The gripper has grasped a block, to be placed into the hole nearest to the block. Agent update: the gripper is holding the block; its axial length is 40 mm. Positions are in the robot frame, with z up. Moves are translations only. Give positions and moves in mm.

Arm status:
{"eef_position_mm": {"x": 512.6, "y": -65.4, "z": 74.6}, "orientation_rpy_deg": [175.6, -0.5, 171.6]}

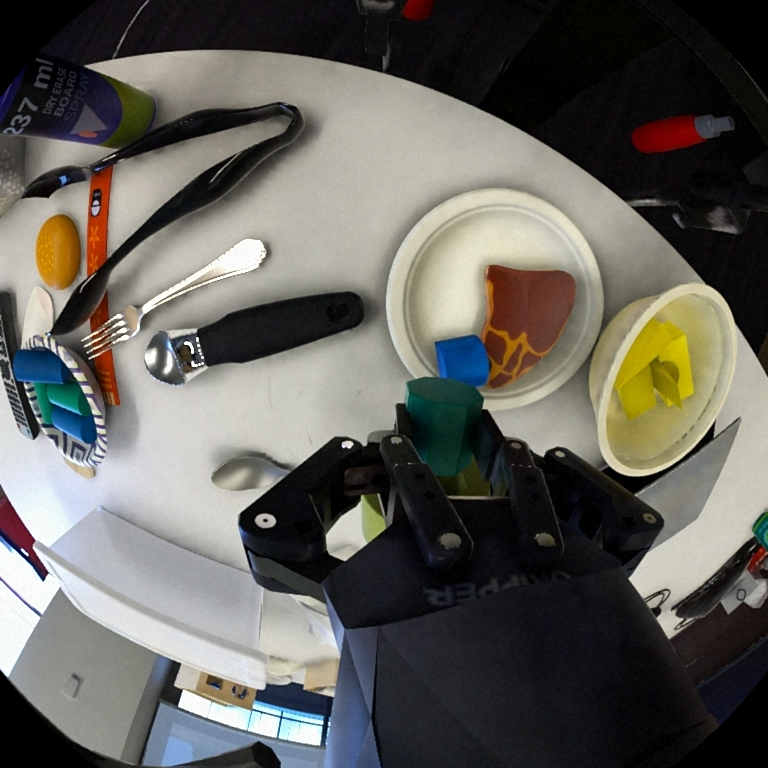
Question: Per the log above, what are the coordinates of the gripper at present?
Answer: {"x": 512.6, "y": -65.4, "z": 74.6}
